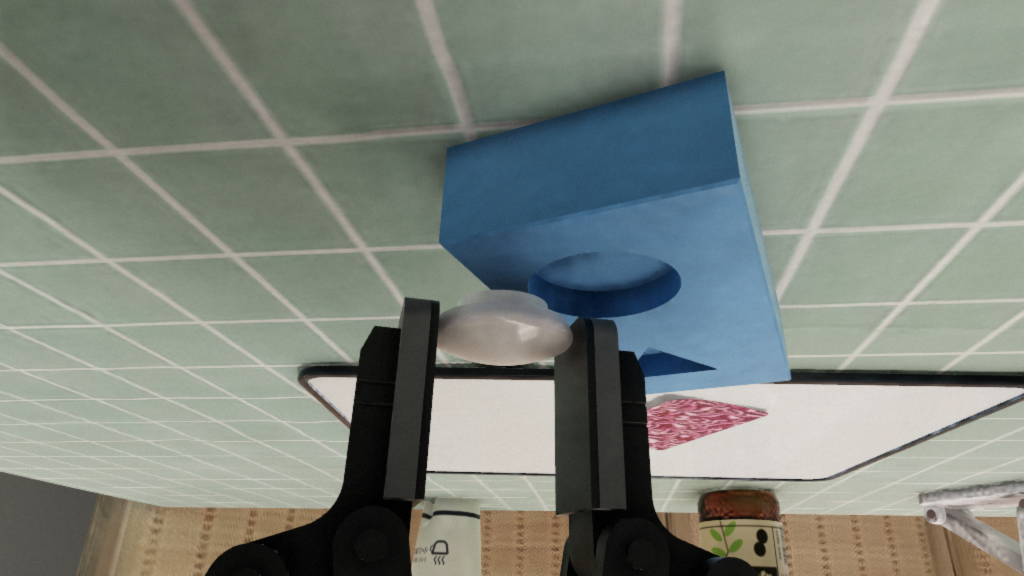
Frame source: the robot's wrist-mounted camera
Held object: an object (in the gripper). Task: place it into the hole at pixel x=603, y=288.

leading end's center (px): [502, 306]
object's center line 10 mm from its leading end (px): [501, 351]
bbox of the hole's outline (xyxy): [528, 251, 681, 317]
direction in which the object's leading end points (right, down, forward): [0.02, -0.92, 0.38]
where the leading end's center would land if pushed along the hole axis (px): [503, 284]
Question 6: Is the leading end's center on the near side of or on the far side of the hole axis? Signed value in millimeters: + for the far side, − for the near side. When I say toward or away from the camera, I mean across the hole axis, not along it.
-2.0
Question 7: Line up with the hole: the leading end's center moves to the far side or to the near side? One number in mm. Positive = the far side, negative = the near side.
2.0
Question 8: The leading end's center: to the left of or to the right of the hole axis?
left
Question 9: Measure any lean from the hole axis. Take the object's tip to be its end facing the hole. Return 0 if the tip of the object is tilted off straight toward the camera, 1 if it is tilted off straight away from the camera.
0
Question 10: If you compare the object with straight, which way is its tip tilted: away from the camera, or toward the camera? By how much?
Toward the camera, 3 degrees
